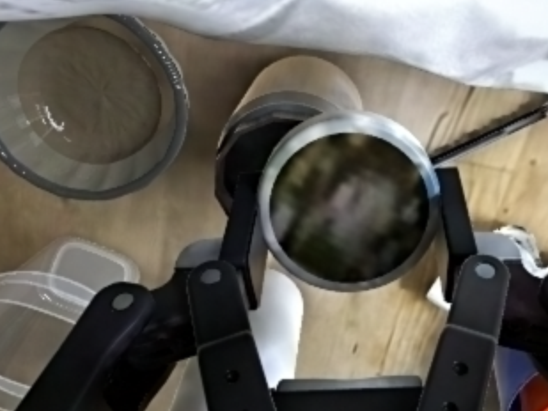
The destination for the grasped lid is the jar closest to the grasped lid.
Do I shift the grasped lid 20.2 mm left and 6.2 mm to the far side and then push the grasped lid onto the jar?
Not yet. Tilt the grasped lid's rear end 6 degrees to the far side, pivoting on its leading end. Then make that move, and push it straight on.

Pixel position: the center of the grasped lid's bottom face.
(349,196)

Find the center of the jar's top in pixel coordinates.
(287,185)

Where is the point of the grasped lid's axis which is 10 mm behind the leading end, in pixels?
(350,208)

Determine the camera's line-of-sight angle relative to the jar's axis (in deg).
27 degrees

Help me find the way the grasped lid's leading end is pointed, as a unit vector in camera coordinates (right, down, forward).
[-0.07, -0.32, 0.95]

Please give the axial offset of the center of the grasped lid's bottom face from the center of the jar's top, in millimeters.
15.3 mm

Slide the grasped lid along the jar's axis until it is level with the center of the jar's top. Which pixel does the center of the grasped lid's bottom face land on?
(349,175)
